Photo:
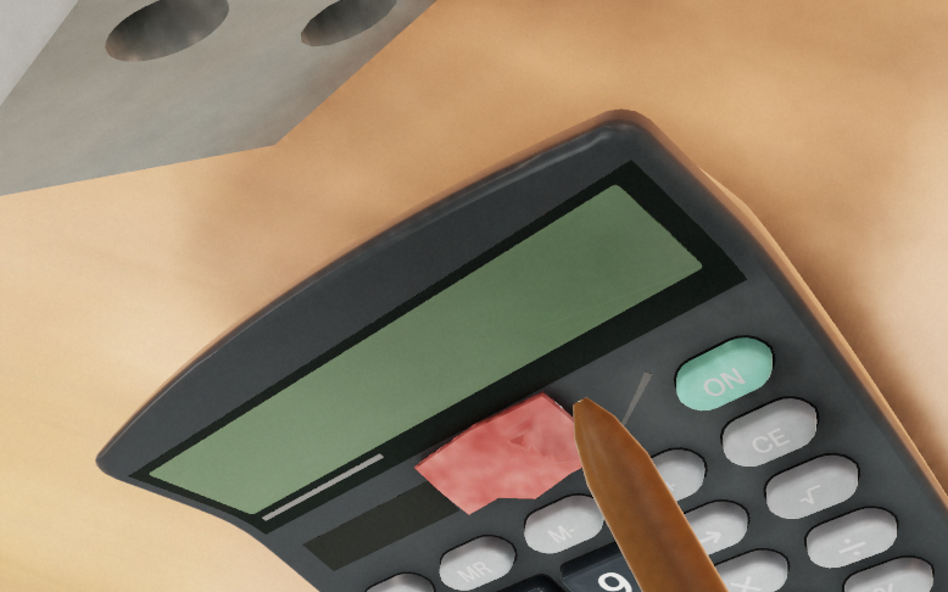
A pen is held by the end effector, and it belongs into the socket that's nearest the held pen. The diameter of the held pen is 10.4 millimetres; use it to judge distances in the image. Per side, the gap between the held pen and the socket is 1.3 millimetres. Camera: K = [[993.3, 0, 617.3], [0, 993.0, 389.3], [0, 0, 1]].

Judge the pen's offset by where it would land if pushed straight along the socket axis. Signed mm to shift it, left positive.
3 mm
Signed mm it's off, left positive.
-3 mm
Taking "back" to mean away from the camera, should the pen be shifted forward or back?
forward
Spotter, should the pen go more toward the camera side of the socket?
Yes
